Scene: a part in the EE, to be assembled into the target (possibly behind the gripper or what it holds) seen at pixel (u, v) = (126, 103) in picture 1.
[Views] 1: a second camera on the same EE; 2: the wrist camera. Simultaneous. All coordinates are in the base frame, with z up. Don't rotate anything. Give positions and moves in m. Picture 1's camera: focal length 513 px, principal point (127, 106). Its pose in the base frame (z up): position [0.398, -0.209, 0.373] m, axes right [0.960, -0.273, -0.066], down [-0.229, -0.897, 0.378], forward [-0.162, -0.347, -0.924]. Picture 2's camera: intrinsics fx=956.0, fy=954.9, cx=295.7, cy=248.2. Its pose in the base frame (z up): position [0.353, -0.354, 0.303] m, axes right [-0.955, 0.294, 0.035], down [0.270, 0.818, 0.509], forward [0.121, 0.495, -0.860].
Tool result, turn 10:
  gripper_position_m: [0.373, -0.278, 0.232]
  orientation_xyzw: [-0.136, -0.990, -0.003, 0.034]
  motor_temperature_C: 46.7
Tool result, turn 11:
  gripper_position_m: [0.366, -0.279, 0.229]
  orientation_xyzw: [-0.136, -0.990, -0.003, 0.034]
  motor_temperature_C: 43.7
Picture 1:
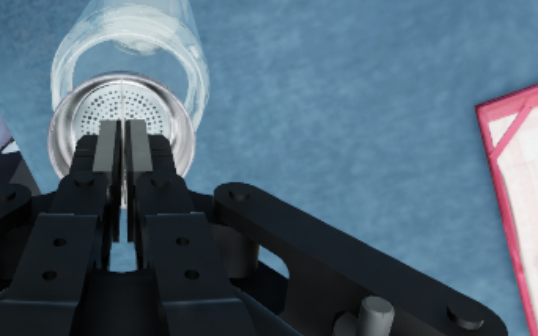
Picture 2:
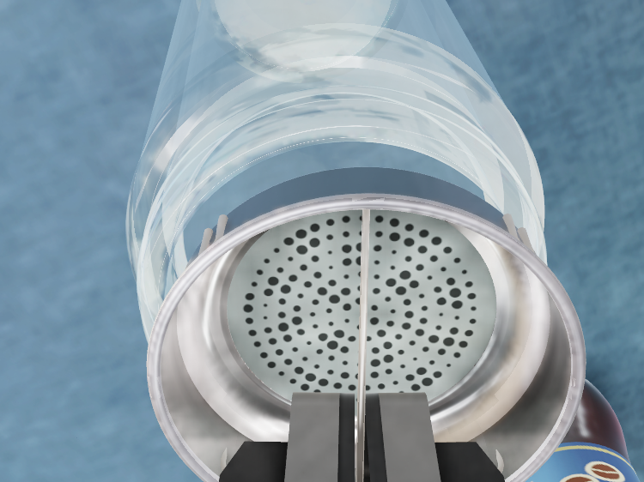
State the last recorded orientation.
[-0.136, -0.990, -0.003, 0.034]

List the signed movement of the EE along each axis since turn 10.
[-0.007, -0.001, -0.003]

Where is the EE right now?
[0.366, -0.279, 0.229]

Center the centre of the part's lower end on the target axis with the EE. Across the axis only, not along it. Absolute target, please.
[0.369, -0.274, 0.229]
